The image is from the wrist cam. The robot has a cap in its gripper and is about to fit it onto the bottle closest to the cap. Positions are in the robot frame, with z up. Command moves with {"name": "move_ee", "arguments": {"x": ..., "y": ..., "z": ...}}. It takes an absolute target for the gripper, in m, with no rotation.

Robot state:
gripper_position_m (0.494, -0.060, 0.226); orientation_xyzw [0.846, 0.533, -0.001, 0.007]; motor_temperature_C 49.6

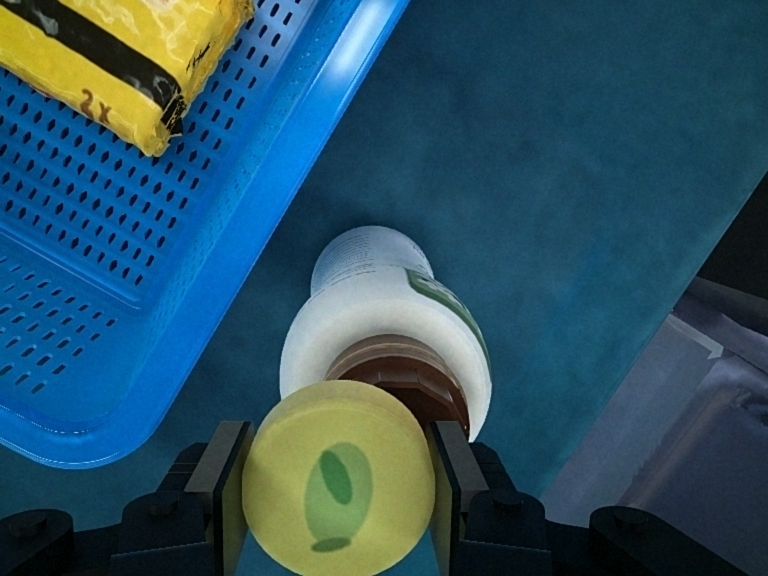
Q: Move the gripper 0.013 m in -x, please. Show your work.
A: Now at (0.494, -0.060, 0.226)
Move by (-0.013, 0.000, 0.000)
x: 0.494 - 0.013 = 0.481
y: -0.060 + 0.000 = -0.060
z: 0.226 + 0.000 = 0.226
Final answer: {"name": "move_ee", "arguments": {"x": 0.481, "y": -0.060, "z": 0.226}}
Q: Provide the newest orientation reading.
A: [0.846, 0.533, -0.001, 0.007]
